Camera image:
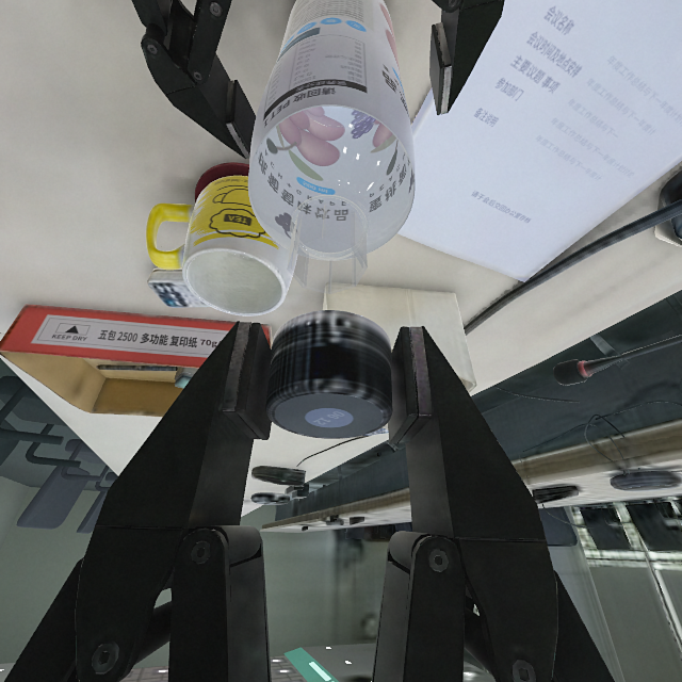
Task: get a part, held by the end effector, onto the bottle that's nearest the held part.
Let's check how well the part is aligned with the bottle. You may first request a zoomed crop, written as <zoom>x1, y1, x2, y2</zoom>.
<zoom>170, 140, 540, 510</zoom>
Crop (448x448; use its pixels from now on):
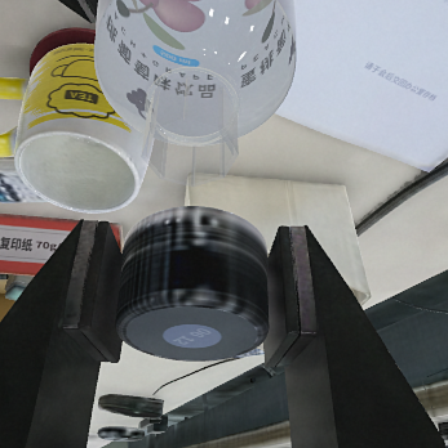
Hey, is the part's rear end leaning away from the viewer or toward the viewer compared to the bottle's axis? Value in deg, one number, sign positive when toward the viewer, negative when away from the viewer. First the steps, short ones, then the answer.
If it were straight, the part would be seen about 60° from end-on
It's seen about 55° from end-on
Its rear end leans 60 - 55 = 5° toward the viewer, so its leading end points away from the viewer
So: 5
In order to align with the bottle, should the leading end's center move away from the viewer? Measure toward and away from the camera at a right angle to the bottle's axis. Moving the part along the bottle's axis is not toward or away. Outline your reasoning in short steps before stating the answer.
Leading end at (195, 251), bottle at (189, 155)
Gap along the axis ≈ 32.0 mm
Pushed straight on, it lands at (199, 148)
Its miss has a component of 8.1 px toward the viewer
Scale that way ≈ 2.65 px/mm
Offset = 8.1 / 2.65 = 3.1 mm
So: Yes
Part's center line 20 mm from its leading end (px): (191, 335)
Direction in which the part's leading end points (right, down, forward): [0.02, -0.81, 0.59]
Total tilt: 5°
